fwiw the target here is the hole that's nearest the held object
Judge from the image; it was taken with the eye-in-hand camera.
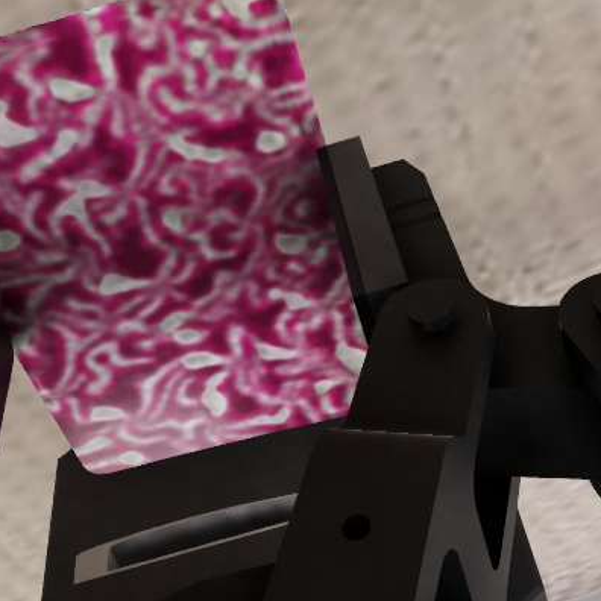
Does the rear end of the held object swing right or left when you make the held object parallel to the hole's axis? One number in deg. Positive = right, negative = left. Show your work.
Leading end at (244, 439)
50 mm back along its center line: (151, 230)
If it were straight, that would be at (149, 232)
The difference has a component of 3.1 px right
At about 6.61 px/mm, that's 3.1 / 6.61 = 0.5 mm
Its rear end leans asin(0.5 / 50) = 1° that way, so its leading end points left
=> -1
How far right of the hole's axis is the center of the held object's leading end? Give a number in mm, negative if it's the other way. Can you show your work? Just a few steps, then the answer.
Leading end at (244, 439), hole at (265, 512)
Gap along the axis ≈ 21.9 mm
Pushed straight in, it lands at (277, 512)
Its miss has a component of 11.0 px right
Scale that way ≈ 5.3 px/mm
Offset = 11.0 / 5.3 = 2.1 mm
=> +2.1
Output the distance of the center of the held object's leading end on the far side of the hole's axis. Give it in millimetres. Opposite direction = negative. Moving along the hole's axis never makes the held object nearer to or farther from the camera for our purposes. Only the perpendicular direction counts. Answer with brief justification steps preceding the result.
Leading end at (244, 439), hole at (265, 512)
Gap along the axis ≈ 21.9 mm
Pushed straight in, it lands at (277, 512)
Its miss has a component of 4.7 px toward the camera
Scale that way ≈ 4.39 px/mm
Offset = 4.7 / 4.39 = 1.1 mm
=> -1.1
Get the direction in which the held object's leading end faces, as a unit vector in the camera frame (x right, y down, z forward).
[0.29, 0.80, 0.53]
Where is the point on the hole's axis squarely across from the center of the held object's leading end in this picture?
(232, 440)
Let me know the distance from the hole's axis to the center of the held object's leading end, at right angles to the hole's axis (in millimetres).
2.3
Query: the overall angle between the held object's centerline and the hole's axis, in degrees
1
